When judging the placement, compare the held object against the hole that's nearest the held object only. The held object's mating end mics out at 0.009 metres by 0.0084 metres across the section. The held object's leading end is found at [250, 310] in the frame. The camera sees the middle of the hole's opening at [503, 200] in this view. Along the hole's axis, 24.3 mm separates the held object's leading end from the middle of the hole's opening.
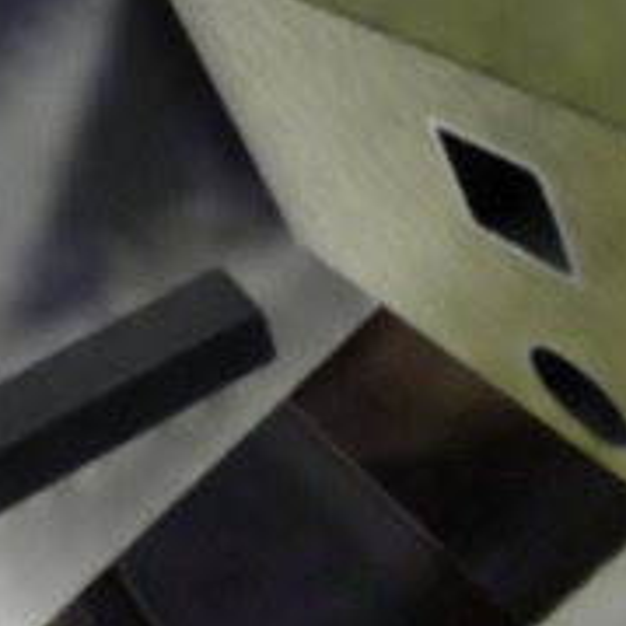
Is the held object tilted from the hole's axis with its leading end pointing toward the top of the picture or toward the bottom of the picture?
Down
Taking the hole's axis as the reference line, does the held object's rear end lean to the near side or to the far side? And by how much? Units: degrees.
Near side, 2°
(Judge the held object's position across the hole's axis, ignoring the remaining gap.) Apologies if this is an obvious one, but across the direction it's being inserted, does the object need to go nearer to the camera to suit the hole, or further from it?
nearer
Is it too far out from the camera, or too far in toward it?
Too far out from the camera, 6.4 mm.
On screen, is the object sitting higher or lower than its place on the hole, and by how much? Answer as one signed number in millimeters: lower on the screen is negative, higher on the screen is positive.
+5.6 mm
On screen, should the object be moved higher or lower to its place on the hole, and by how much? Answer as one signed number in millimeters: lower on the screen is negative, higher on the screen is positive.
-5.6 mm
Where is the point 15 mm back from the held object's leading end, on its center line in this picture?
[123, 381]
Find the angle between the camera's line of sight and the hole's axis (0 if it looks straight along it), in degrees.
69°
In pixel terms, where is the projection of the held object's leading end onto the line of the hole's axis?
[296, 348]
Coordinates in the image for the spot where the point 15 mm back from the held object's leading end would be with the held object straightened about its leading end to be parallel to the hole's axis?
[132, 394]
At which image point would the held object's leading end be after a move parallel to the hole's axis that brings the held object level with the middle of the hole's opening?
[443, 172]
